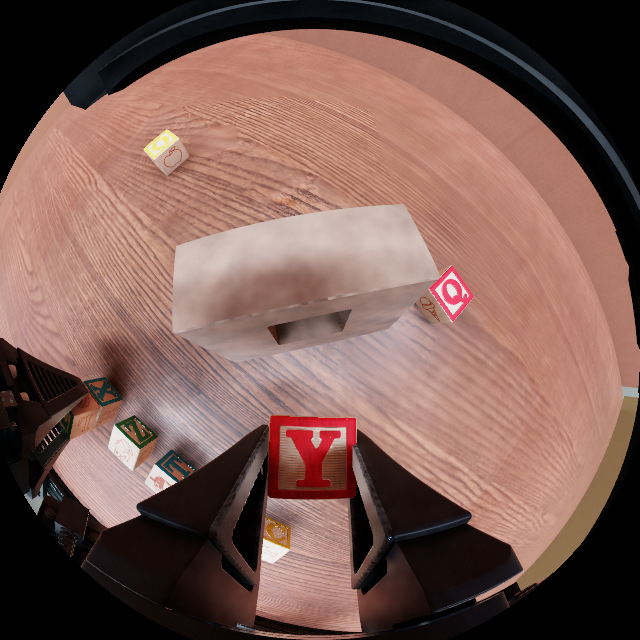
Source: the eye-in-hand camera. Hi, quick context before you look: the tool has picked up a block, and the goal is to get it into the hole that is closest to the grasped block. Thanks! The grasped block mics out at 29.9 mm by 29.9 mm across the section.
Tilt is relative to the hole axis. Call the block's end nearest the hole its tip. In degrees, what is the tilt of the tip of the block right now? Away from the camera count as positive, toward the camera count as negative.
+8°
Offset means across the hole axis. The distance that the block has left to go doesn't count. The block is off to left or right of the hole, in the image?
Left
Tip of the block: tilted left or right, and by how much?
Right by 14°
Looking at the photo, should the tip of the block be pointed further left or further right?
It should be pointed further left.
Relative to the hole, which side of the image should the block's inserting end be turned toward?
Left
